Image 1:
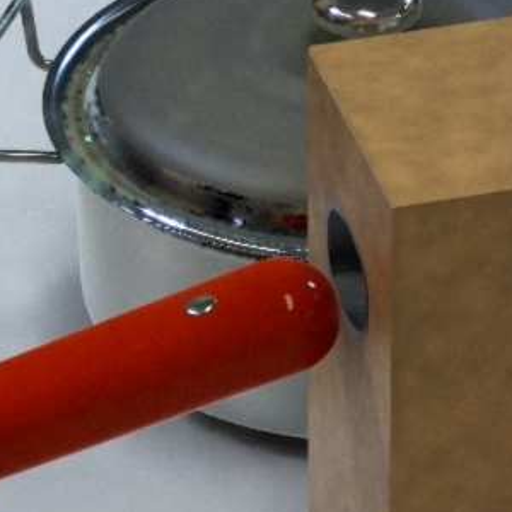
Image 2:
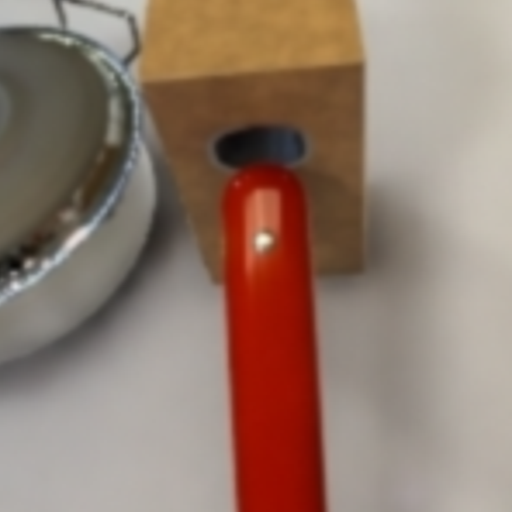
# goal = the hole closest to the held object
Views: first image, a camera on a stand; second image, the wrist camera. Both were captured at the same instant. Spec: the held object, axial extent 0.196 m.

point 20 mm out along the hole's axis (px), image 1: (205, 291)
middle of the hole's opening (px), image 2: (260, 149)
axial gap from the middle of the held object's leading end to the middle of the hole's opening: 1.4 mm
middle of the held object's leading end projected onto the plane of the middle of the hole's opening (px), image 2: (262, 159)
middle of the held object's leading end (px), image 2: (262, 165)
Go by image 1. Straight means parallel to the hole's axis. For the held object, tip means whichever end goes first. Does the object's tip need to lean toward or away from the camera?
It needs to lean away from the camera.
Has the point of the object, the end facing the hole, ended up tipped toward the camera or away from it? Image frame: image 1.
Toward the camera
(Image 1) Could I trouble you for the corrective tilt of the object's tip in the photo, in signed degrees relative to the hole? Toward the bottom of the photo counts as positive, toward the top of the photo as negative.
+12°
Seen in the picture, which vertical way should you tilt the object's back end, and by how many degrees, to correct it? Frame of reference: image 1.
Up, 12°
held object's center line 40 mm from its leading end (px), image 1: (65, 397)
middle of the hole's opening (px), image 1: (346, 270)
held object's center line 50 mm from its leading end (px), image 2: (277, 423)
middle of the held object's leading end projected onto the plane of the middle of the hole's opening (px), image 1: (346, 293)
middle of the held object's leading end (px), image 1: (336, 294)
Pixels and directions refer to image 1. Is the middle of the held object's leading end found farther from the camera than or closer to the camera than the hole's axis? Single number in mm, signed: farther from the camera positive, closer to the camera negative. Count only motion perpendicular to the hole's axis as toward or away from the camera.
2.0
